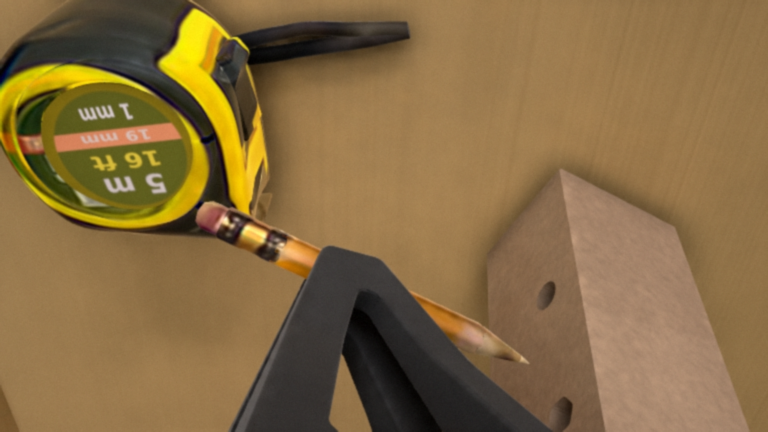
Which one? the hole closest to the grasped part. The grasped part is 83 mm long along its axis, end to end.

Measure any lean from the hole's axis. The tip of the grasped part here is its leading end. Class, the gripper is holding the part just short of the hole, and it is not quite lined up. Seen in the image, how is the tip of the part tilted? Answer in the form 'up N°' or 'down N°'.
down 2°
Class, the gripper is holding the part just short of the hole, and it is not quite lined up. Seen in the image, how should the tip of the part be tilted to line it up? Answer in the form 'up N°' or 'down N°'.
up 2°
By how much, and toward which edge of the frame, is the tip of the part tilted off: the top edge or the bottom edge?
2° toward the bottom edge
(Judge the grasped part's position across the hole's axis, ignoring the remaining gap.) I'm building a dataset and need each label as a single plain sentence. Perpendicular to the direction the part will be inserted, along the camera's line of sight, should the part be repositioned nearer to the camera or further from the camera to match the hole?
It should be repositioned nearer to the camera.
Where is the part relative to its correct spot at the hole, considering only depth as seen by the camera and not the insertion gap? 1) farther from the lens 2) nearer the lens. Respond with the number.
1
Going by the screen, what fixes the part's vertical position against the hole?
Bring it lower
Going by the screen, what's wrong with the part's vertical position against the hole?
It's high
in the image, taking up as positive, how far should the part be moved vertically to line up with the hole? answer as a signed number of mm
-8 mm
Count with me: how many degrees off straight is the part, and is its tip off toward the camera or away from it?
2 degrees, toward the camera.
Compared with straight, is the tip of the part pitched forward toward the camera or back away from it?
The tip is pitched forward toward the camera.
